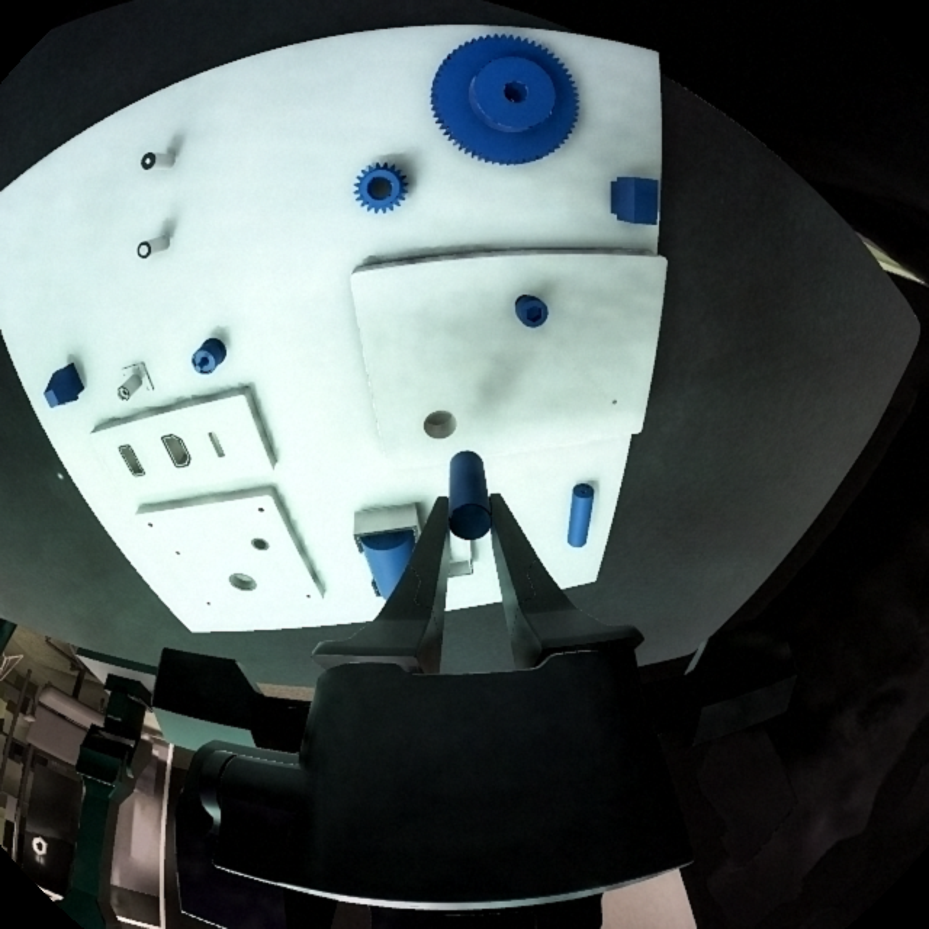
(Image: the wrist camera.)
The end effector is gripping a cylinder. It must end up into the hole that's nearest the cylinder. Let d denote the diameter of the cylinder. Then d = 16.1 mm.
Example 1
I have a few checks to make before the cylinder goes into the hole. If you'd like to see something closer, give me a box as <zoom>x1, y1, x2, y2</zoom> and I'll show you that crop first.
<zoom>360, 390, 580, 610</zoom>
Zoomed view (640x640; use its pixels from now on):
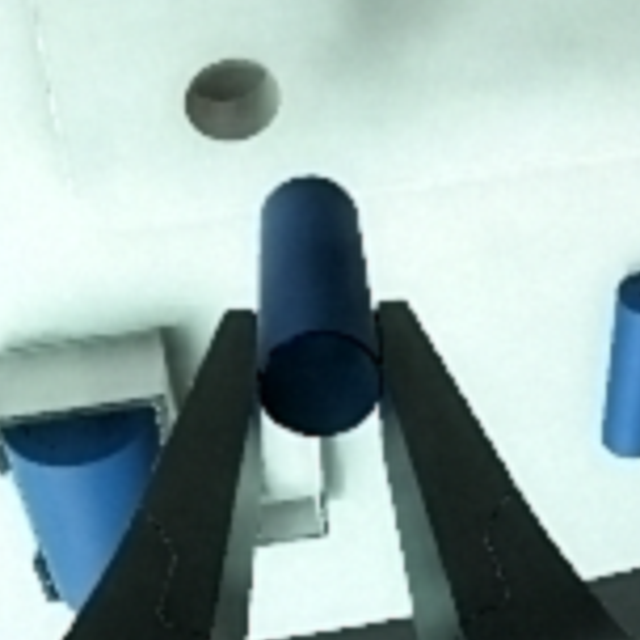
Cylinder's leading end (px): (309, 220)
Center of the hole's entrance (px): (233, 101)
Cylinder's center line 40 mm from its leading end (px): (317, 349)
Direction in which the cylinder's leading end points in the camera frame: [-0.02, -0.42, 0.91]
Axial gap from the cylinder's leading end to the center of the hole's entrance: 25.4 mm
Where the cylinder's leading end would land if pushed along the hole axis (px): (286, 133)
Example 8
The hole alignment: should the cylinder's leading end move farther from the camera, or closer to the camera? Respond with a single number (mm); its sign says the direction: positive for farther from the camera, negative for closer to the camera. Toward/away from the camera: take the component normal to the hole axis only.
-9.3
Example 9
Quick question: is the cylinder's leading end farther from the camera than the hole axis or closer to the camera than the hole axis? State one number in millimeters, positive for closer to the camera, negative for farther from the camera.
-9.3
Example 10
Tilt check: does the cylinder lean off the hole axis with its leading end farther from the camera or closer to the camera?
Farther
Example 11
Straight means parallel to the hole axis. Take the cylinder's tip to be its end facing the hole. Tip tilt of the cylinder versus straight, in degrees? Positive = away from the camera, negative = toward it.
+14°
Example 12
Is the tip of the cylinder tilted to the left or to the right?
The tip is tilted to the right.
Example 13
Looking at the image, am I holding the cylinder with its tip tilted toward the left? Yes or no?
No
